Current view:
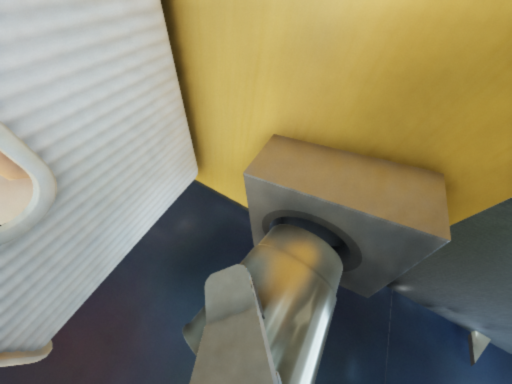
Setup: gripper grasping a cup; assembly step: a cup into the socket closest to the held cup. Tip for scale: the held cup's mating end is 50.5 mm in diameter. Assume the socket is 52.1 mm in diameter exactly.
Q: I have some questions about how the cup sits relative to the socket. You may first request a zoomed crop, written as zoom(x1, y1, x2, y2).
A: zoom(240, 170, 410, 340)
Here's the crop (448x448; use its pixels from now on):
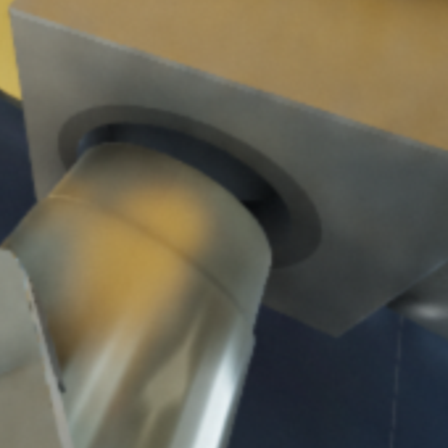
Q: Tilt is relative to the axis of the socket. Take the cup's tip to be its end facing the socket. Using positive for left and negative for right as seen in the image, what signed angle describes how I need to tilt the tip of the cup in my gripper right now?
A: 6°
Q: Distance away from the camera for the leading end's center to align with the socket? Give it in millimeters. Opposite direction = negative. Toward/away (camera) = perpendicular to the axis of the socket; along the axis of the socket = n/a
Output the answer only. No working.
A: 0.1
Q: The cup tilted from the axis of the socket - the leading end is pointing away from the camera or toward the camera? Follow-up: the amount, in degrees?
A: toward, 2°
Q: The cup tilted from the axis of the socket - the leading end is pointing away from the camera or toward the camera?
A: toward
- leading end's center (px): (170,206)
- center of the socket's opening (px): (174,194)
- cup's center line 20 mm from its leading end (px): (130,280)
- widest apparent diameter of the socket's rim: 229 px
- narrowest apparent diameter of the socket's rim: 104 px
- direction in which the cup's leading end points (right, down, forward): [0.56, -0.67, 0.49]
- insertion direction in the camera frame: [0.46, -0.69, 0.56]
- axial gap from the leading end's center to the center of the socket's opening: 3.5 mm
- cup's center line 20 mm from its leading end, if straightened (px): (140,284)
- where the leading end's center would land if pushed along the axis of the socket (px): (175,194)
